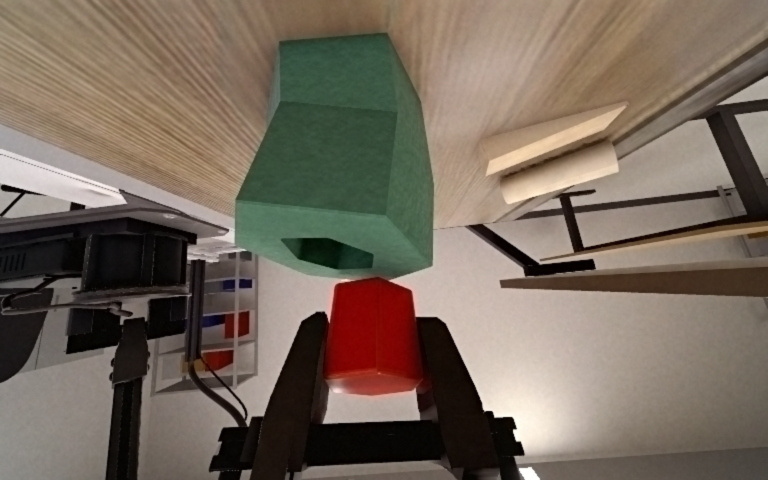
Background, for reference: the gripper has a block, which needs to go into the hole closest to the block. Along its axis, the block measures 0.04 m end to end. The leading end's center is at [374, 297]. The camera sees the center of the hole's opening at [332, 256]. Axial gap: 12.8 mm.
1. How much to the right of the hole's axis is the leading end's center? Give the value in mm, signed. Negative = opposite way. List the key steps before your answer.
Leading end at [374, 297], hole at [332, 256]
Gap along the axis ≈ 12.8 mm
Pushed straight in, it lands at [377, 273]
Its miss has a component of 46.6 px to the right
Scale that way ≈ 1.98 px/mm
Offset = 46.6 / 1.98 = 23.5 mm
Answer: 23.5
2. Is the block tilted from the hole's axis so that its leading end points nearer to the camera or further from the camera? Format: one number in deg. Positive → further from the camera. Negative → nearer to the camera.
19
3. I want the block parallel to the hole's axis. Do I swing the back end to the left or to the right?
left
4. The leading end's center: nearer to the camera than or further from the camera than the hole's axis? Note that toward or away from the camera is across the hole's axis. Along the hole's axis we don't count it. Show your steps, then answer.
Leading end at [374, 297], hole at [332, 256]
Gap along the axis ≈ 12.8 mm
Pushed straight in, it lands at [377, 273]
Its miss has a component of 10.7 px further from the camera
Scale that way ≈ 0.6 px/mm
Offset = 10.7 / 0.6 = 17.8 mm
Answer: further
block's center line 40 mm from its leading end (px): [374, 386]
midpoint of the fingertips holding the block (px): [373, 322]
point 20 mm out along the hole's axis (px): [323, 299]
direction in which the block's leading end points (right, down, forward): [-0.03, -0.73, 0.69]
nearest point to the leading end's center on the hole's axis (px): [326, 283]
